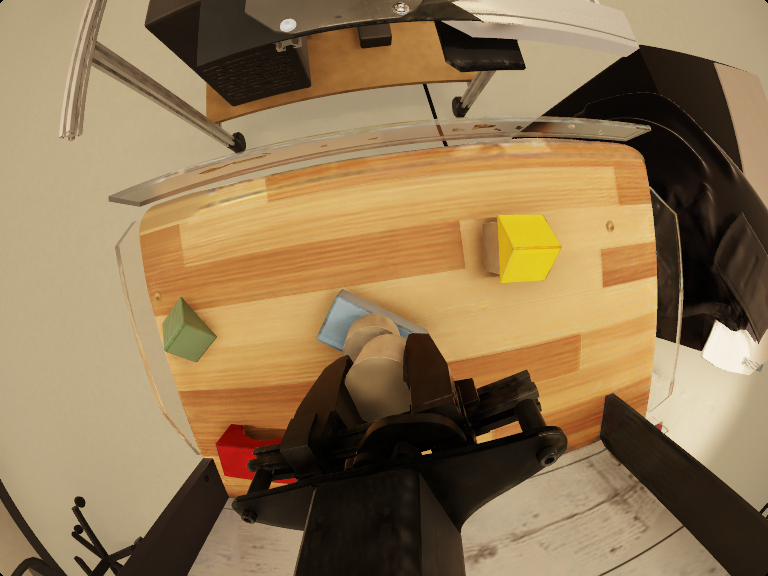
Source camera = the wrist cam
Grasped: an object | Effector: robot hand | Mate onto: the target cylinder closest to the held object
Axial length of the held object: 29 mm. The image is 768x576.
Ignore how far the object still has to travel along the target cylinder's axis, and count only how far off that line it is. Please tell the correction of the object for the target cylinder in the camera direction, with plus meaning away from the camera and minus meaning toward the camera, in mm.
-2.1 mm
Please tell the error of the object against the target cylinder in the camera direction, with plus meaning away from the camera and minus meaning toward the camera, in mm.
+2.1 mm
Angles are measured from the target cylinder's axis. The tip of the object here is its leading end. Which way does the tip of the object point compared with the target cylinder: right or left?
Right
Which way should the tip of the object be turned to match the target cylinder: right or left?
Left
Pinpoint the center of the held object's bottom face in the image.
[390, 364]
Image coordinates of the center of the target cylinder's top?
[373, 356]
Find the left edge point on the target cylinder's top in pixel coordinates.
[341, 357]
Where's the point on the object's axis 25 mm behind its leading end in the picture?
[382, 388]
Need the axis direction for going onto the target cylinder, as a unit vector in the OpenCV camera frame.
[-0.02, -0.13, 0.99]
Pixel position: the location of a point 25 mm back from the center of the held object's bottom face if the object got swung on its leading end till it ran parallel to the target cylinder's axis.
[393, 387]
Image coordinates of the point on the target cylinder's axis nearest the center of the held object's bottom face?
[373, 360]
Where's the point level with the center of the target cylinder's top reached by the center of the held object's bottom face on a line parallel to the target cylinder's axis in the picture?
[390, 360]
